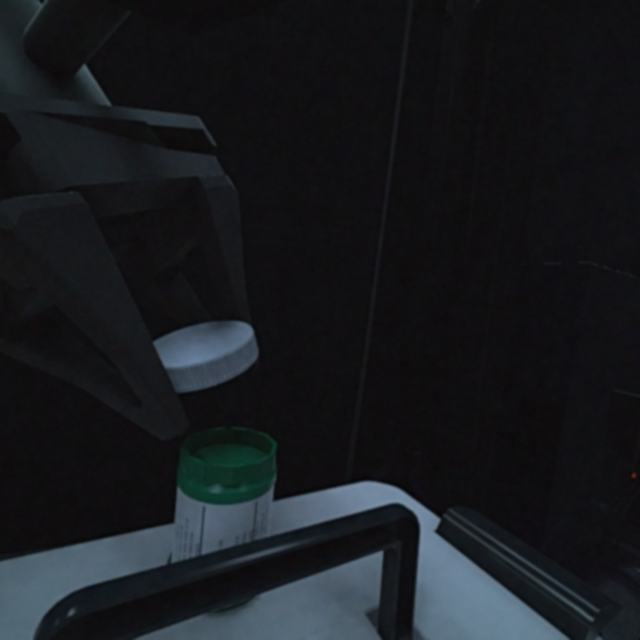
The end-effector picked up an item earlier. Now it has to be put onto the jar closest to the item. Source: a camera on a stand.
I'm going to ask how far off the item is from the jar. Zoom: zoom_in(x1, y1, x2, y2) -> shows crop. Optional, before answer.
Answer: zoom_in(90, 280, 400, 590)
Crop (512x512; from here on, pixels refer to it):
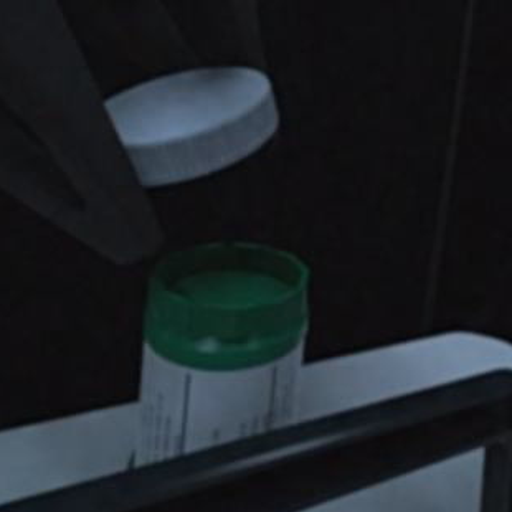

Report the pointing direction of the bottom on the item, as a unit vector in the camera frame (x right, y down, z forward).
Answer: [0.13, 0.93, 0.34]

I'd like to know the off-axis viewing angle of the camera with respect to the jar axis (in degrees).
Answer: 66

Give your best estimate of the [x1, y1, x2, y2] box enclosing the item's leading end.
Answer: [93, 99, 278, 185]

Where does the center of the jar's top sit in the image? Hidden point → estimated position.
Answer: (232, 271)

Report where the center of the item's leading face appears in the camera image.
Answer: (188, 136)

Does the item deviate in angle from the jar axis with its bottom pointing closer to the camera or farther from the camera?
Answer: farther

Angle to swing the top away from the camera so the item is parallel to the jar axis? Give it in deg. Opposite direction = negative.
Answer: 13

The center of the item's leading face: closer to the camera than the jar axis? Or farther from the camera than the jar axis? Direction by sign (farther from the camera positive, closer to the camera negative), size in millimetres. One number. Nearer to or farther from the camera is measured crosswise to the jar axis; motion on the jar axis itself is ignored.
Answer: 5

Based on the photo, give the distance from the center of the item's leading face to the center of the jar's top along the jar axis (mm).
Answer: 30

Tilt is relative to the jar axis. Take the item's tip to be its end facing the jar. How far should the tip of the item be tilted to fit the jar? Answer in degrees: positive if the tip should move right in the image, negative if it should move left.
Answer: -17°

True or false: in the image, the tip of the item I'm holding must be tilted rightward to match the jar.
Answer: False

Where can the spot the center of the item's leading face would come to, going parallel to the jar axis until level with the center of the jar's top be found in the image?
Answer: (178, 262)

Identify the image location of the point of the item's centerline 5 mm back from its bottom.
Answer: (183, 117)
